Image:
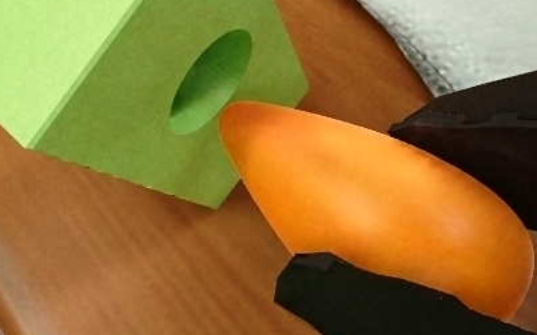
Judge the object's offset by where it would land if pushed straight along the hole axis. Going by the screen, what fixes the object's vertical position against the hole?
Bring it higher

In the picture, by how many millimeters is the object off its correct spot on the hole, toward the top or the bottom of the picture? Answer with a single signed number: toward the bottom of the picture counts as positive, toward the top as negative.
+3.4 mm

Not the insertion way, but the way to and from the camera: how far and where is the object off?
6.7 mm too far from the camera

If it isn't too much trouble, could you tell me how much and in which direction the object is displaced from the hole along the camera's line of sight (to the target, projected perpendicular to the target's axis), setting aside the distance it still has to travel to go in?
6.7 mm away from the camera
